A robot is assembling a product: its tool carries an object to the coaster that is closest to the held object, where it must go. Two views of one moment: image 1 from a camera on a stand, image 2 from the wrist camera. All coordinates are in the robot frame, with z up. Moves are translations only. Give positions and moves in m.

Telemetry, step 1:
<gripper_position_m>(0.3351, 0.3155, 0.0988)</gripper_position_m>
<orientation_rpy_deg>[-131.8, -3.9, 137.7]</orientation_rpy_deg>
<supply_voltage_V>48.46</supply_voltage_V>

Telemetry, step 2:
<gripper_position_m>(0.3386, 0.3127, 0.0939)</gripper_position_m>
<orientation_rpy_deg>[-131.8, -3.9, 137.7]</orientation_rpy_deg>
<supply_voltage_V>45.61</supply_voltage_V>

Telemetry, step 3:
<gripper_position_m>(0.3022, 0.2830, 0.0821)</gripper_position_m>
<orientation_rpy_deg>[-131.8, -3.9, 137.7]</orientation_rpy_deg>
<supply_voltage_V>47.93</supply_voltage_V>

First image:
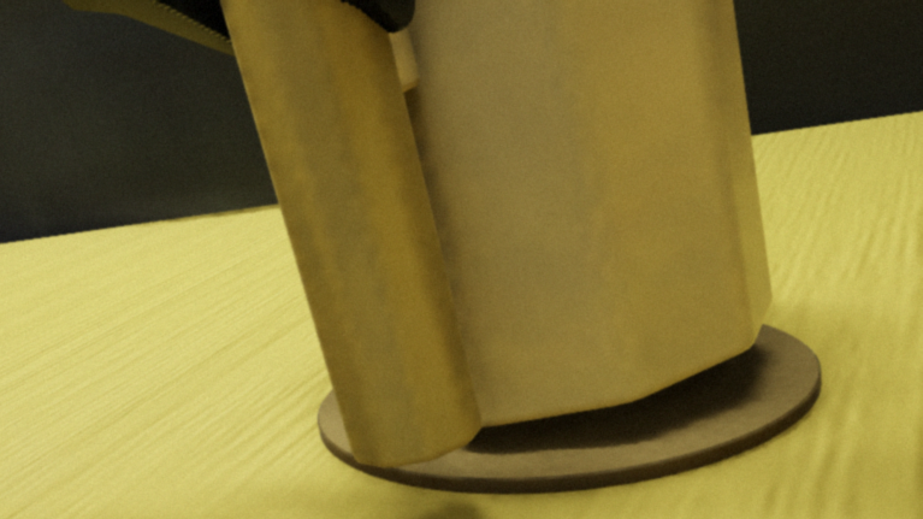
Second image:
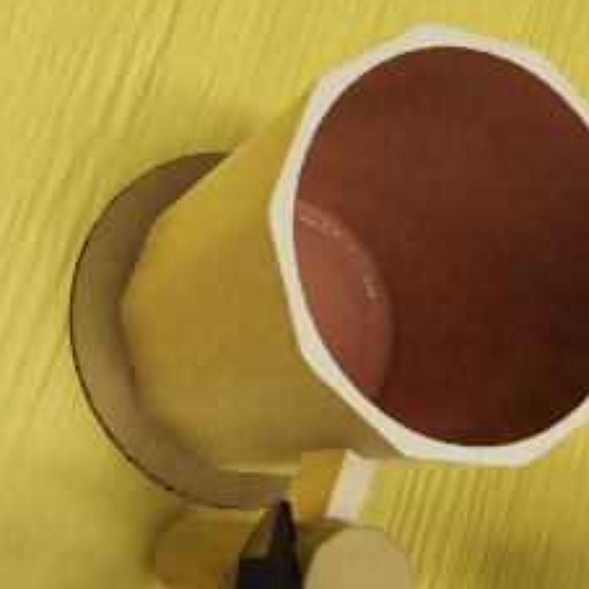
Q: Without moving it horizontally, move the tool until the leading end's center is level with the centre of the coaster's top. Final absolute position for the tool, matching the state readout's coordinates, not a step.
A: (0.3022, 0.2830, 0.0740)
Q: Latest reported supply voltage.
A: 47.93 V
